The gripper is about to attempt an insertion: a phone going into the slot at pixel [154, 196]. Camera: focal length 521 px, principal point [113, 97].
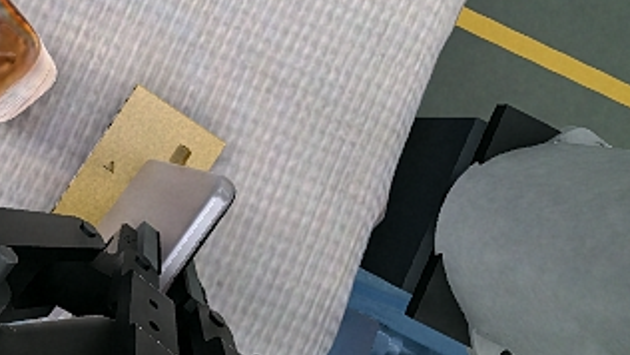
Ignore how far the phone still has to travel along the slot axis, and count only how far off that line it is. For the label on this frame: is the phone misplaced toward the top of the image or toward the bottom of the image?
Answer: Bottom

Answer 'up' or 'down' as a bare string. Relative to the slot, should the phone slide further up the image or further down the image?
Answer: up

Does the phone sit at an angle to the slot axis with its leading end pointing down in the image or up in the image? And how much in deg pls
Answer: down, 3°

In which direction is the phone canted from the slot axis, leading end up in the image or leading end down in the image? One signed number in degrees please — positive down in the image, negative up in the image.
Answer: +3

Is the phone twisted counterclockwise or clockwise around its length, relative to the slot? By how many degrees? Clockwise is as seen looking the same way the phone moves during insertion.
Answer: clockwise, 4°

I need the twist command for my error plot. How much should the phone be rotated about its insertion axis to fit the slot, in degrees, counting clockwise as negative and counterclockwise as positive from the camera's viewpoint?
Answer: 4°

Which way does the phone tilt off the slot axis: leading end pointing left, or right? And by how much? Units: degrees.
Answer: left, 1°

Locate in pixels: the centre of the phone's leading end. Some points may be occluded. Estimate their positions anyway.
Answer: [116, 210]

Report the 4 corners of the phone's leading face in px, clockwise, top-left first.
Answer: [145, 162], [154, 169], [87, 259], [77, 252]

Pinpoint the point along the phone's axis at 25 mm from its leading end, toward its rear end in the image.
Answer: [120, 215]

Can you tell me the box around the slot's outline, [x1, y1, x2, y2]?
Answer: [114, 142, 193, 250]

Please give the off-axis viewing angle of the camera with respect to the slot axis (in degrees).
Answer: 11°

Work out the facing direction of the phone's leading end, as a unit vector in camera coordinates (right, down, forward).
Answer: [-0.08, 0.08, 0.99]

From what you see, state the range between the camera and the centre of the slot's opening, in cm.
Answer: 35.7 cm

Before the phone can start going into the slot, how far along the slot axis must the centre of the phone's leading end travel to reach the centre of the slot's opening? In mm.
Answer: Hard to tell when looking along the axis: about 4 to 40 mm. A look from the side would help.

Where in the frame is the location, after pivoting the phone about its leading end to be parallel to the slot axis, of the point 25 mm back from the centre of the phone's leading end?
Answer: [119, 217]

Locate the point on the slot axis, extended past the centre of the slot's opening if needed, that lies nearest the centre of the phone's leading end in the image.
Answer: [160, 202]
